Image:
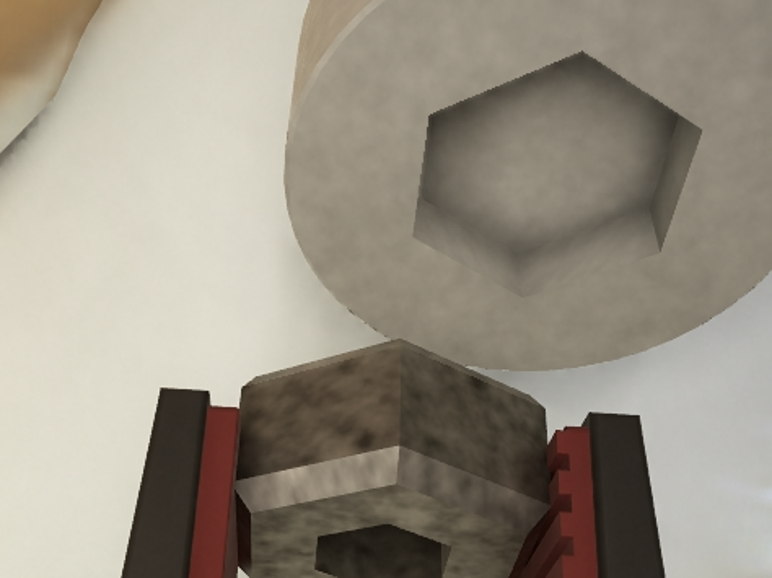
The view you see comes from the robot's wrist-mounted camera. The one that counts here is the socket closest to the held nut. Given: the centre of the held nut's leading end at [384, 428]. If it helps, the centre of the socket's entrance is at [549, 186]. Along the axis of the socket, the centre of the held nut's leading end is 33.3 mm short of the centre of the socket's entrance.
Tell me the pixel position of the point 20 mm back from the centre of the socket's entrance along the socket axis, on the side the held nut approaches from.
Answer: [565, 296]
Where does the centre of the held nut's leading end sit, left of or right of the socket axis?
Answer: left
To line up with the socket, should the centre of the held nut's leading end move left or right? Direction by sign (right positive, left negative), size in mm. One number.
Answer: 20
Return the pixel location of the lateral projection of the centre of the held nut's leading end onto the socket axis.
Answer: [578, 383]
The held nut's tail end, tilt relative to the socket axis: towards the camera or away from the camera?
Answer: away
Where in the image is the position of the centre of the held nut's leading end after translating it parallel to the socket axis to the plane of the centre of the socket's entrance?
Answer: [387, 234]
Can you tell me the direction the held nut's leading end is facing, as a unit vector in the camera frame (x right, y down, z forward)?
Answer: [0.09, -0.83, 0.55]
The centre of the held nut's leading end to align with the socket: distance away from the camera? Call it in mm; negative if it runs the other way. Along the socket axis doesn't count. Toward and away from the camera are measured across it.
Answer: -5
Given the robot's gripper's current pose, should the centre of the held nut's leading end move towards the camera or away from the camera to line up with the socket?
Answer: towards
